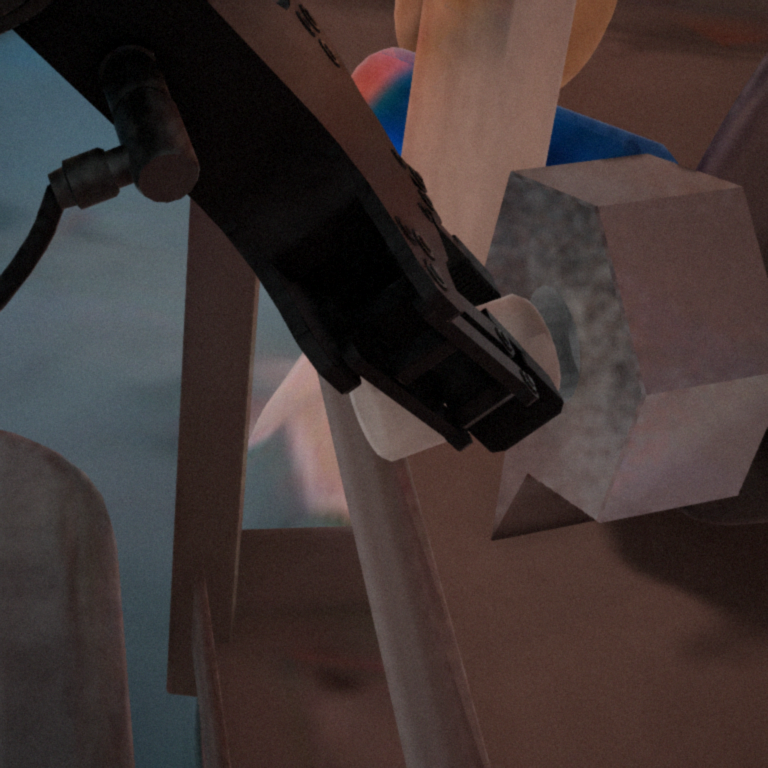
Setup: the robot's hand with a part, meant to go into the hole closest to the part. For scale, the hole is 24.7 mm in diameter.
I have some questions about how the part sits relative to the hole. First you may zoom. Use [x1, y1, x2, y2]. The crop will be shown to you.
[260, 200, 600, 540]
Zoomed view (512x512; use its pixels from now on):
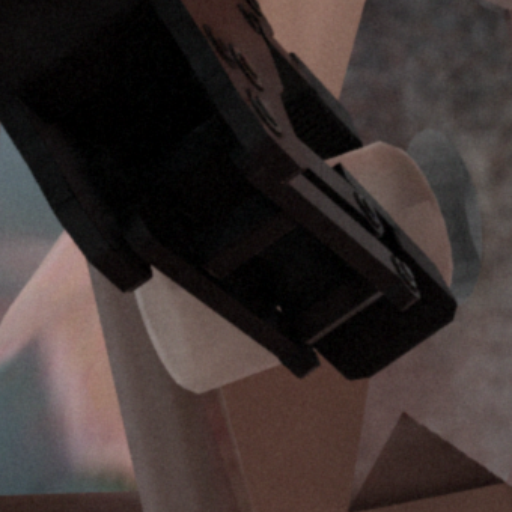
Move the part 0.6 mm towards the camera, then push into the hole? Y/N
No. That move goes the wrong way. Swing the part's rear end 10 deg up in the image and 5 deg towards the camera, pivoting on its leading end. Shift the part 0.6 mm away from the camera. Then slide it straight in.
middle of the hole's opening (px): (439, 217)
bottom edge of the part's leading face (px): (442, 304)
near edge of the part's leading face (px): (446, 217)
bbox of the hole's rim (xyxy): [399, 129, 482, 305]
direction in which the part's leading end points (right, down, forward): [0.91, -0.32, 0.27]
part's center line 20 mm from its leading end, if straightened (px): (283, 242)
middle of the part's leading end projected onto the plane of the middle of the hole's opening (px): (441, 217)
